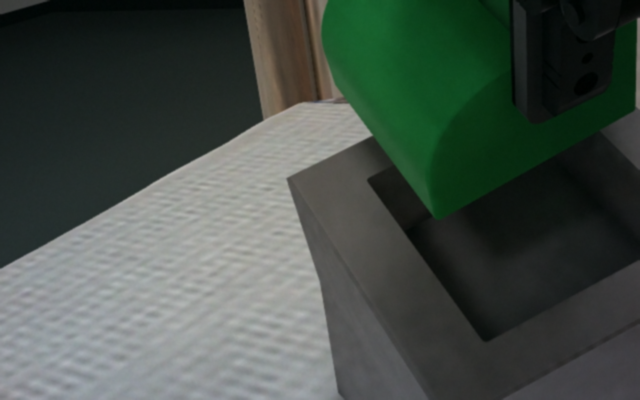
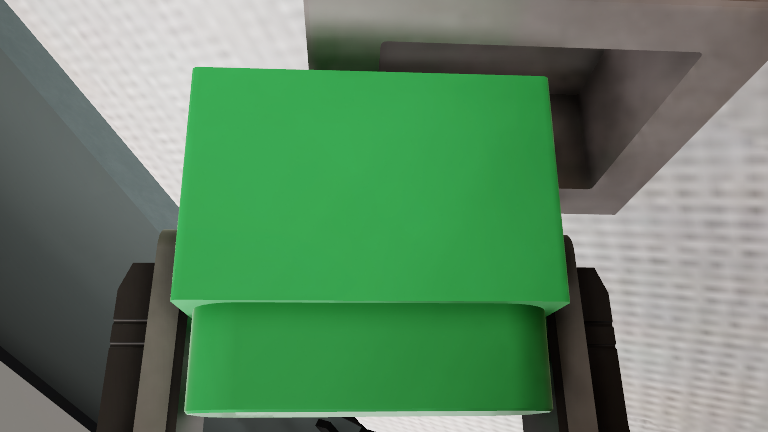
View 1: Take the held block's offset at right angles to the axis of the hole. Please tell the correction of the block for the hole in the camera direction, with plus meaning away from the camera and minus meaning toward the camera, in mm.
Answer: -32.3 mm

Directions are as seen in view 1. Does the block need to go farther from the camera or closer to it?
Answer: Closer to the camera, by 32.3 mm.

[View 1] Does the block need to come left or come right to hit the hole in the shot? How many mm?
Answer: Right, 10.6 mm

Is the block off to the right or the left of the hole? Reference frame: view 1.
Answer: It's off to the left.

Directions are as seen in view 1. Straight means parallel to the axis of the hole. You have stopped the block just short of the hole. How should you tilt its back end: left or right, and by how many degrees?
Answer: Right, 3°

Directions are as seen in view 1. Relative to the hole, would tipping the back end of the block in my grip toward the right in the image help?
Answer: Yes

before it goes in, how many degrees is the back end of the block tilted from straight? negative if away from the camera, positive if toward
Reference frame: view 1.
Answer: +3°
